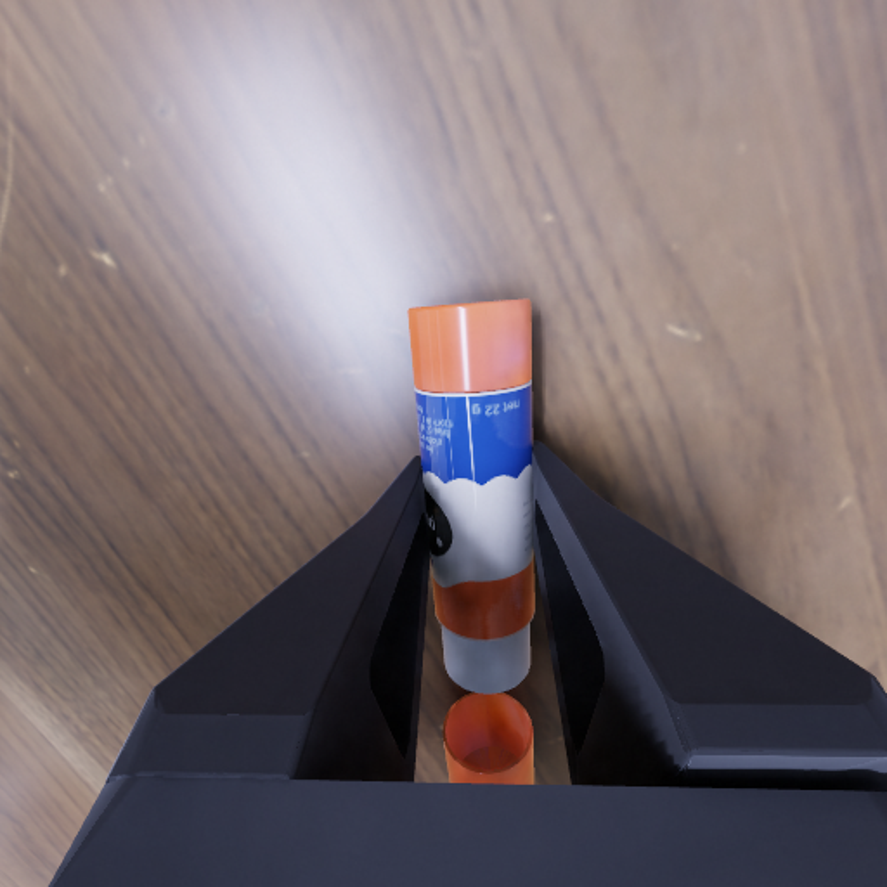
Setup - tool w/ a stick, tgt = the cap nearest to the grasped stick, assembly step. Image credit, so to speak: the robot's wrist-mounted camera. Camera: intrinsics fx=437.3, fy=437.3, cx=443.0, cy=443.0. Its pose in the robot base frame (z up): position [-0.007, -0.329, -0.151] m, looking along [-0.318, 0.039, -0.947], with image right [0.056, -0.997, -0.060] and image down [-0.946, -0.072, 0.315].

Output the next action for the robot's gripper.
Shift the stick 1.7 mm left. Then push it straight in.
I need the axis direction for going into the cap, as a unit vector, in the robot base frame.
[-0.99, -0.15, 0.00]
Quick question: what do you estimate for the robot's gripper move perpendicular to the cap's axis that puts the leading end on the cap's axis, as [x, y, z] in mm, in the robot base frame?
[-0.3, 1.7, -0.3]
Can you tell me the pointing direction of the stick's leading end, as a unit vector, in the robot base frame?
[-0.99, -0.13, 0.01]
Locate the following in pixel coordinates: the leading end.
[487, 658]
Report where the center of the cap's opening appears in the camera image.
[487, 727]
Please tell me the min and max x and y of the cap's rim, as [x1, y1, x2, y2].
[445, 692, 529, 770]
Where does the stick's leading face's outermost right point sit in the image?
[530, 656]
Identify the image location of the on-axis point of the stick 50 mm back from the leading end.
[478, 497]
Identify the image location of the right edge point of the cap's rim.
[529, 725]
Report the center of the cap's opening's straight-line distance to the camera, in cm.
15.9 cm
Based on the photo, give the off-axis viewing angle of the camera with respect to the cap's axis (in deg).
39 degrees
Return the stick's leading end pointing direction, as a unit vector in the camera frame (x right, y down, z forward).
[0.07, 0.95, 0.30]
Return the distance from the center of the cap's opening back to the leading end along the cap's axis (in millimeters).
26.7 mm
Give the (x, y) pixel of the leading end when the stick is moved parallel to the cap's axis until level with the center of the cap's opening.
[492, 728]
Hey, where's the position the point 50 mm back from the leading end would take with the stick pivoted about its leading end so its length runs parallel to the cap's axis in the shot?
[473, 498]
